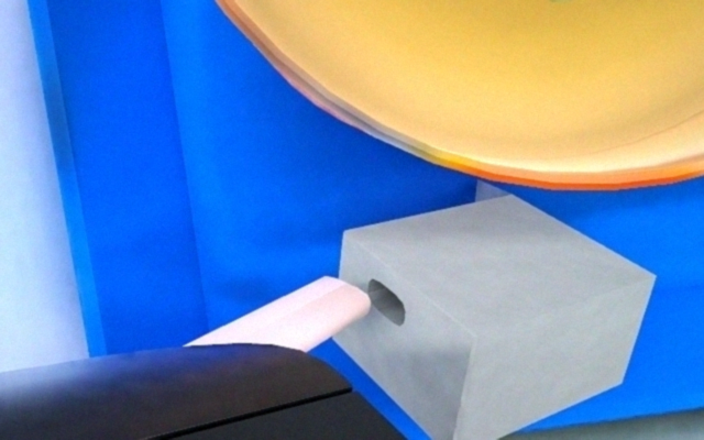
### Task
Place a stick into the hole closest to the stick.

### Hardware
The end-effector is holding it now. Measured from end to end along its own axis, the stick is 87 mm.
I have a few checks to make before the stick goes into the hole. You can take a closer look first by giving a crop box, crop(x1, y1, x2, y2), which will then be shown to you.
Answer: crop(170, 80, 530, 440)
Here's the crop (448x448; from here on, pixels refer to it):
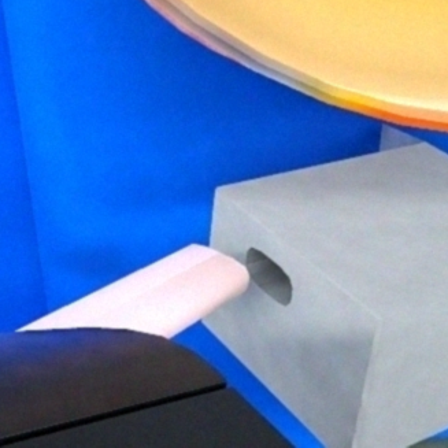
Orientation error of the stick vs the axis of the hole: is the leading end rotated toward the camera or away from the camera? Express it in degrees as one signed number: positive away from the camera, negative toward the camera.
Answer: 25.6
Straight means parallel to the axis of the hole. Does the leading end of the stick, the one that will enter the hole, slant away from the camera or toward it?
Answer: away
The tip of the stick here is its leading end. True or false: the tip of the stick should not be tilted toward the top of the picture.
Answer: True
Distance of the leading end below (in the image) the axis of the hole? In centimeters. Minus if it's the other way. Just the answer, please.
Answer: -0.36
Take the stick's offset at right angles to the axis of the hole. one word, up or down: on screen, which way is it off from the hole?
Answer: up
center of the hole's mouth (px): (268, 276)
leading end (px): (221, 265)
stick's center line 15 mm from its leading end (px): (170, 294)
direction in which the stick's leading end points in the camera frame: [0.49, -0.19, 0.85]
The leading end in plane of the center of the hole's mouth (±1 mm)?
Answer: no
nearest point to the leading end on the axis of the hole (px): (228, 287)
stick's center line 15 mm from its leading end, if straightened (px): (138, 288)
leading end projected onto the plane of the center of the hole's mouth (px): (261, 254)
